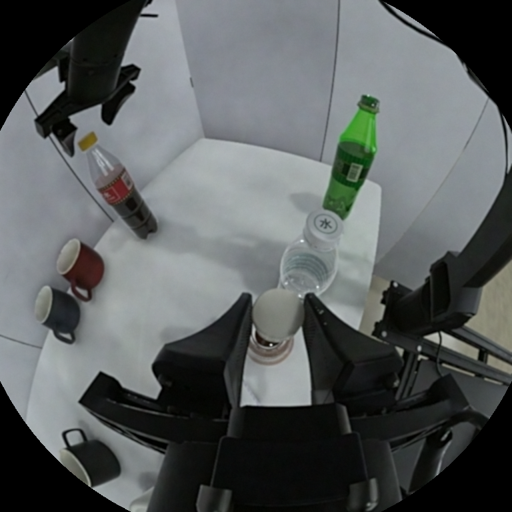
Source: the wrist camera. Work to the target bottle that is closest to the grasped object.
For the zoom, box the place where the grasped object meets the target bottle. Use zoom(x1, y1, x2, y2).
zoom(230, 260, 350, 380)
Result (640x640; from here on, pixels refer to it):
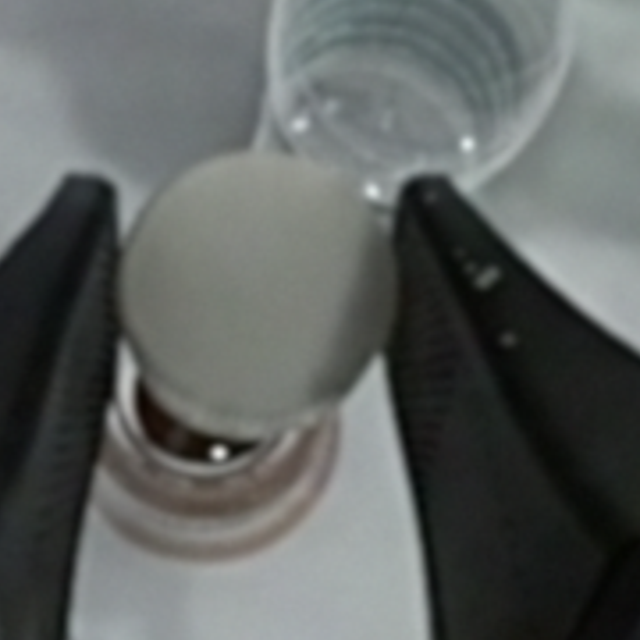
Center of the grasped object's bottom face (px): [252, 311]
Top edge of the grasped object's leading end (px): [248, 191]
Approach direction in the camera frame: [0.05, 0.48, 0.88]
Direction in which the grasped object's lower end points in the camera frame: [0.06, 0.53, 0.84]

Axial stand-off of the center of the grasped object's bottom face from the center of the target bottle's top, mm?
Can't tell exactly from nearly end-on: roughly 0 to 7 mm. A look from the side would help.
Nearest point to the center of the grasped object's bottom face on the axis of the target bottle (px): [207, 380]
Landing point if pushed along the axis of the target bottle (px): [251, 315]

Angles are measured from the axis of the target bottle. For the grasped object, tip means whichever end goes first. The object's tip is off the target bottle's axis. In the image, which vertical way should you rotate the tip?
Up

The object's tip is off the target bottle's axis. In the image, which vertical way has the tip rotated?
Down

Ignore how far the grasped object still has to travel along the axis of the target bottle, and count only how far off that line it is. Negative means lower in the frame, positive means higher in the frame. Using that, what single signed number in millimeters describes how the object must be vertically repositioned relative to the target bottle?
-8.4 mm
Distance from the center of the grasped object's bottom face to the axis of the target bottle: 10.2 mm
